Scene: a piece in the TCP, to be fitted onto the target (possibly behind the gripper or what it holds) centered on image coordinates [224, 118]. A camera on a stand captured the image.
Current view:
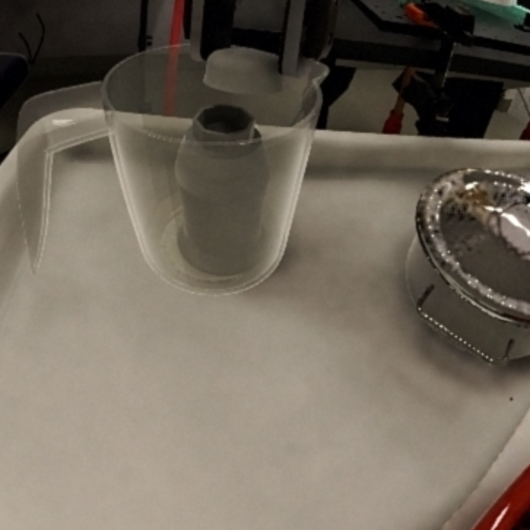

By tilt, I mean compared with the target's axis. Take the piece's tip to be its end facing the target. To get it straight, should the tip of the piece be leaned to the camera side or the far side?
Lean it 11° to the far side.
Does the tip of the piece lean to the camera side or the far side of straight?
It leans to the camera side, by 11°.
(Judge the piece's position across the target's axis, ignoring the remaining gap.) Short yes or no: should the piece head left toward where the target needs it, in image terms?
Yes
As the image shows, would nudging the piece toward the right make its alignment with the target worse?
Yes
